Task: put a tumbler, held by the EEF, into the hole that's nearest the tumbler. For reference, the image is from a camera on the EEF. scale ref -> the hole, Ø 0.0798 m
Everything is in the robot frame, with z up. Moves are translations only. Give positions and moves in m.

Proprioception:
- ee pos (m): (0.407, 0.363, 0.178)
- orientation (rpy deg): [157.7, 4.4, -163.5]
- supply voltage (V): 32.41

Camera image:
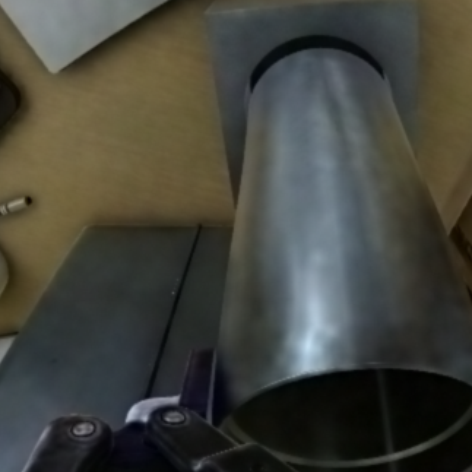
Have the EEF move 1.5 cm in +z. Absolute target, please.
(0.407, 0.363, 0.193)

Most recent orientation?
[157.7, 4.4, -163.5]
